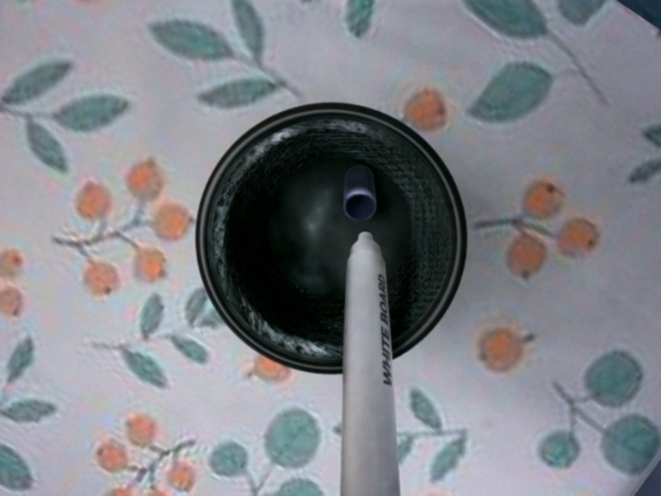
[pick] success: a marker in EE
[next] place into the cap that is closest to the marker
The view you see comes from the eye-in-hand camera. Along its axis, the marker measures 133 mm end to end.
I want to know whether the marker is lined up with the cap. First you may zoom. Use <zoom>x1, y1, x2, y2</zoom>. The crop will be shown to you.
<zoom>310, 180, 420, 290</zoom>
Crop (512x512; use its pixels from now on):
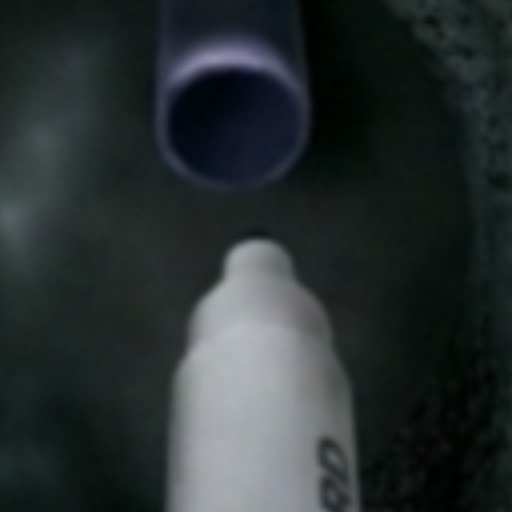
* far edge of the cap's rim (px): (235, 182)
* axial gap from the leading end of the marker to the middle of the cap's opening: 16.9 mm
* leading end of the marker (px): (257, 235)
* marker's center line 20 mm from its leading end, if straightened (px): (263, 363)
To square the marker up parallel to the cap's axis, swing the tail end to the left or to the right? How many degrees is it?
1° right
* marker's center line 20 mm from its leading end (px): (259, 354)
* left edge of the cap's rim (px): (166, 129)
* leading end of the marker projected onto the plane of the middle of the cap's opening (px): (253, 141)
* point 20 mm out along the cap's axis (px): (236, 237)
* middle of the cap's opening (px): (233, 126)
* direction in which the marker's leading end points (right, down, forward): [0.05, -0.56, 0.82]
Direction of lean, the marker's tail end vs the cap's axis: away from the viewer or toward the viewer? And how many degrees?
3° toward
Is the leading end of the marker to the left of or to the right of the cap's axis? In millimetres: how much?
2.0 mm right
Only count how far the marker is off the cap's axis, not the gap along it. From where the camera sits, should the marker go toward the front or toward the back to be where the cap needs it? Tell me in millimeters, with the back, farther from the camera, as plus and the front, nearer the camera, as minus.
-1.9 mm
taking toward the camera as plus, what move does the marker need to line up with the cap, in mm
+1.9 mm
